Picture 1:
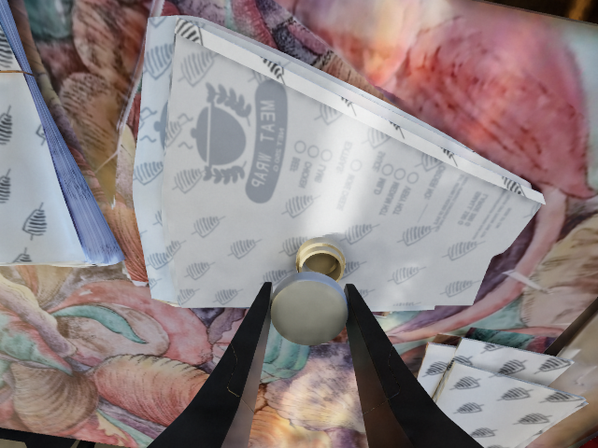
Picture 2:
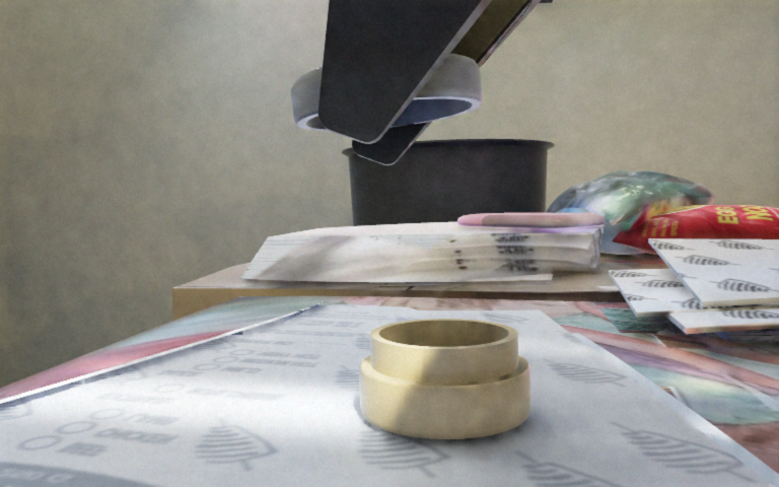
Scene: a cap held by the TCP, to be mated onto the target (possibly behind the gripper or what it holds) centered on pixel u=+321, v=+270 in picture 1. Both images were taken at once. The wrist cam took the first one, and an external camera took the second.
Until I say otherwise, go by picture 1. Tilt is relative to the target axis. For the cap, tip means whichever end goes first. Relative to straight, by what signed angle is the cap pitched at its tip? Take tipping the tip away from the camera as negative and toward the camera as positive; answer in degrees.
-5°
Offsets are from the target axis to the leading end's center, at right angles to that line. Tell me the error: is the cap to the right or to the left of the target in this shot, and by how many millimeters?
To the left, 9.1 millimeters
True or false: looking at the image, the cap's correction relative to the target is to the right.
True
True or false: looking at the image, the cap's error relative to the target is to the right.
False
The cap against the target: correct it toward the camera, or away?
away
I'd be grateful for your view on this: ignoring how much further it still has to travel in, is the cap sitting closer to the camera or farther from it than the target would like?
closer
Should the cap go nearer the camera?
No
